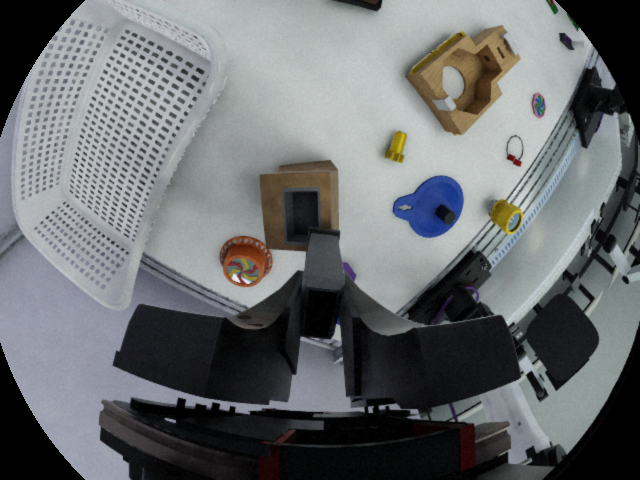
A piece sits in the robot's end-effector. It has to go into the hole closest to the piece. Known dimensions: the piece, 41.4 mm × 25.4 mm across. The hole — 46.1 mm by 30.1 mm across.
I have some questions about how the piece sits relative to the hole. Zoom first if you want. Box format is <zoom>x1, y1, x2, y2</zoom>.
<zoom>200, 140, 400, 340</zoom>
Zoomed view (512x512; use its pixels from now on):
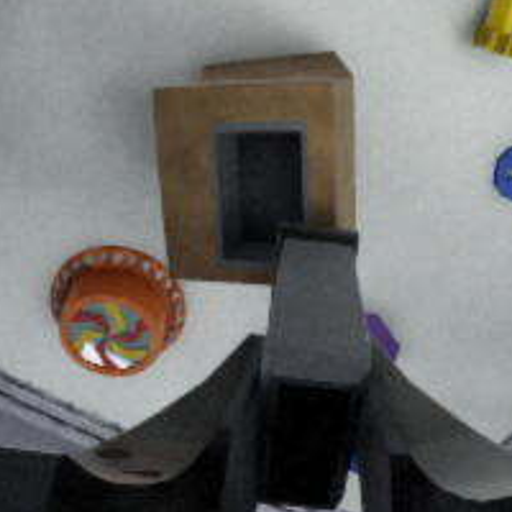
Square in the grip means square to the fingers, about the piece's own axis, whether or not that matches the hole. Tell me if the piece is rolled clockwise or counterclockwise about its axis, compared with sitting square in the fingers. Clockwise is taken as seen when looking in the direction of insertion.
clockwise
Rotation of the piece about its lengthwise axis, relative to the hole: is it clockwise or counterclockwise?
clockwise
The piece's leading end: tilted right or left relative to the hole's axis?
left
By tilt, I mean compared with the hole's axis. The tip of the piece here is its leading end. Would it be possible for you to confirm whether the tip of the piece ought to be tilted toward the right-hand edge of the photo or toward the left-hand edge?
It ought to be tilted toward the right-hand edge.
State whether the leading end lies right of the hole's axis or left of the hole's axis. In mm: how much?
right, 20.6 mm
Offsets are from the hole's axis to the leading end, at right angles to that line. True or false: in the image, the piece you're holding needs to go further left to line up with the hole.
True
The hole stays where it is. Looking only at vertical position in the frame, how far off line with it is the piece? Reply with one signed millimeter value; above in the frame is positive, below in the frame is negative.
-25.8 mm
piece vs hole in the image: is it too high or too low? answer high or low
low
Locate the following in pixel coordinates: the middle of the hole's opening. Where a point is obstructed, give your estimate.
[260, 198]
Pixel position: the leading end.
[311, 286]
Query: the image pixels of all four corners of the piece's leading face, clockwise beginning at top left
[280, 221], [358, 231], [340, 345], [267, 337]
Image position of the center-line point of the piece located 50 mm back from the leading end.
[309, 358]
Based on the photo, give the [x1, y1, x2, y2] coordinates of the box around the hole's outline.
[215, 131, 304, 263]
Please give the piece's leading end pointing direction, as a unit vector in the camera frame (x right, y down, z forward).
[0.02, -0.32, 0.95]
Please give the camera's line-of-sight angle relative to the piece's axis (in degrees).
21 degrees
